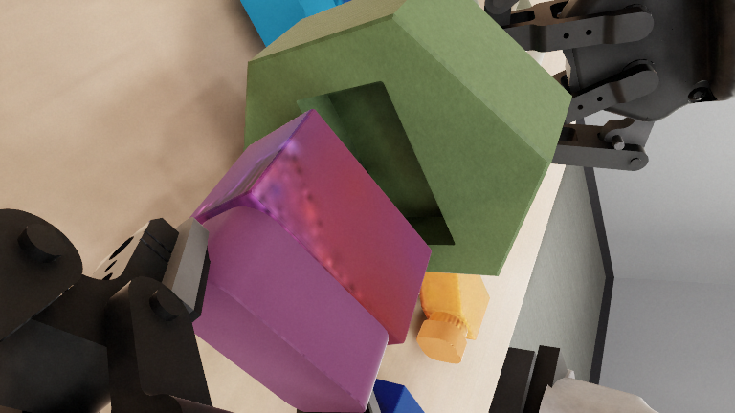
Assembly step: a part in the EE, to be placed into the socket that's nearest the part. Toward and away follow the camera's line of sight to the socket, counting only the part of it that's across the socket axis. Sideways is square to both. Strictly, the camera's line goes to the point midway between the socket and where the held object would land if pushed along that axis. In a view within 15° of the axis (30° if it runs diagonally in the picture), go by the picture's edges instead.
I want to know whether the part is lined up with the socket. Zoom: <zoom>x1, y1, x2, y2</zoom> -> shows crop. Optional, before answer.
<zoom>100, 0, 500, 400</zoom>
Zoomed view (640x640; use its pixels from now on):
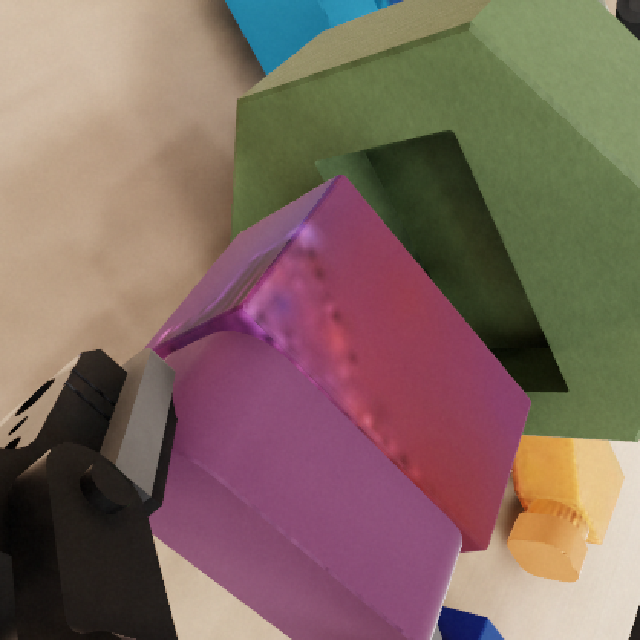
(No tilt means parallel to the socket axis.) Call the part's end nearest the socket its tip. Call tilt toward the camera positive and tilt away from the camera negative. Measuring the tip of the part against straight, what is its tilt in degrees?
-4.7°
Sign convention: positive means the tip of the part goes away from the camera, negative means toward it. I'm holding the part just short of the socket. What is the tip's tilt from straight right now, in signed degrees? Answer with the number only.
4.7
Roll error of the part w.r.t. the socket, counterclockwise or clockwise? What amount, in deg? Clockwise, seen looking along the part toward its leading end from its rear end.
Counterclockwise, 12.2 degrees
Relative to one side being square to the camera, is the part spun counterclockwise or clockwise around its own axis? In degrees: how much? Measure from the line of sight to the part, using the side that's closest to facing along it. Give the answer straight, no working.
Clockwise, 30.0 degrees
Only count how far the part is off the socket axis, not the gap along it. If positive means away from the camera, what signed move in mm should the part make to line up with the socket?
-5 mm
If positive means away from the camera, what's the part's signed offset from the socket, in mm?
+5 mm
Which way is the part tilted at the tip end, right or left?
Left
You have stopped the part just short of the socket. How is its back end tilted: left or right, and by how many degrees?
Right, 6.3°
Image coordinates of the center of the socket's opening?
(447, 282)
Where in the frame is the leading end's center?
(389, 317)
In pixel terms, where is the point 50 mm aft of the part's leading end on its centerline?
(281, 527)
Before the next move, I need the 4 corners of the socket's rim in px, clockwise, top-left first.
(313, 161), (452, 128), (570, 392), (443, 389)
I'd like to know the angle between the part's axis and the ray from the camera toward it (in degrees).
48.7 degrees
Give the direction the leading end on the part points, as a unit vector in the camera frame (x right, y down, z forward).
[0.31, -0.68, 0.67]
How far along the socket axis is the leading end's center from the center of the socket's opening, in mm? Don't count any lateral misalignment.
13 mm
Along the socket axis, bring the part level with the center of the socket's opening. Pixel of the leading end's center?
(417, 279)
